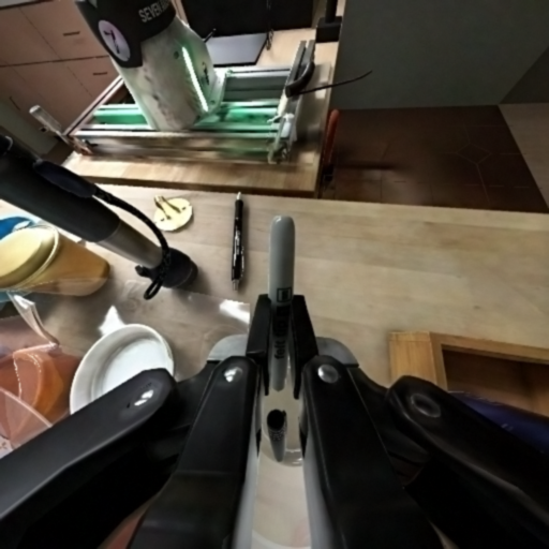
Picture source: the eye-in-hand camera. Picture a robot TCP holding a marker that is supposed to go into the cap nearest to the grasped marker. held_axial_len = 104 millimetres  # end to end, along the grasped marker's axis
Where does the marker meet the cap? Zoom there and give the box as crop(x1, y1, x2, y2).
crop(230, 330, 340, 440)
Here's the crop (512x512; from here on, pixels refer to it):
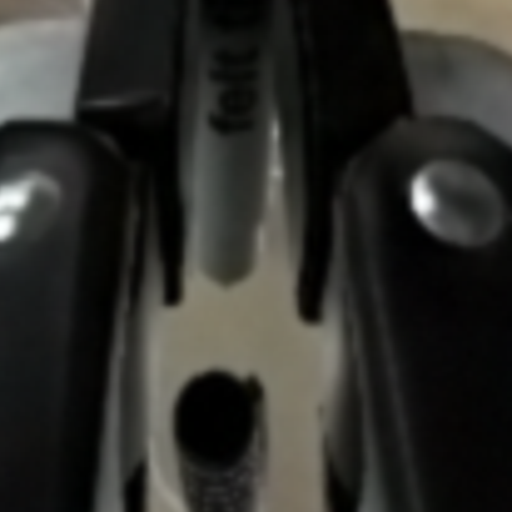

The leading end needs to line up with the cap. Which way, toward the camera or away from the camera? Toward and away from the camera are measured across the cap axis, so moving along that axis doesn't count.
toward

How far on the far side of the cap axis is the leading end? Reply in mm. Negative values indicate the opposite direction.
1.5

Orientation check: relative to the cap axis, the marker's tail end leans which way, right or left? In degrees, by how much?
right, 4°

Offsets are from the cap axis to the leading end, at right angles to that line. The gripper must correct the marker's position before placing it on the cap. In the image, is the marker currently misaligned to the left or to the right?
To the right

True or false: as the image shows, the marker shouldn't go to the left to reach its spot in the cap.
False
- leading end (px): x=225, y=284
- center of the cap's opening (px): x=214, y=415
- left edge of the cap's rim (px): x=177, y=421
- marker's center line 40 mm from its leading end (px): x=231, y=54
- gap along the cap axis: 26.6 mm
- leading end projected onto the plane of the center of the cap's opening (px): x=235, y=399
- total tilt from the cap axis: 4°
